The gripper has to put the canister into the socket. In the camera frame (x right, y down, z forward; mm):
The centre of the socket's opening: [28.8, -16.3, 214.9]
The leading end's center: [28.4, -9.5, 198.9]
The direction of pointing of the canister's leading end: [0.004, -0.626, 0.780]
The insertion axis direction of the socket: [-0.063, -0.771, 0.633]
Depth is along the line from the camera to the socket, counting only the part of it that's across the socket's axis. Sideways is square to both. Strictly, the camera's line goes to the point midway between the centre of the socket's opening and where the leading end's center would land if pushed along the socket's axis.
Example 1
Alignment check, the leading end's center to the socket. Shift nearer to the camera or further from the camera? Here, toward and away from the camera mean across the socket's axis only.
further
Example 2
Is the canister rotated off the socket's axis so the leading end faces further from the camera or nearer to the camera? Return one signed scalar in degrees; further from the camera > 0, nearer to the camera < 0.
12
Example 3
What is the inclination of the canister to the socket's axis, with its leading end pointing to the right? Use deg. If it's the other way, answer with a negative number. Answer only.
1
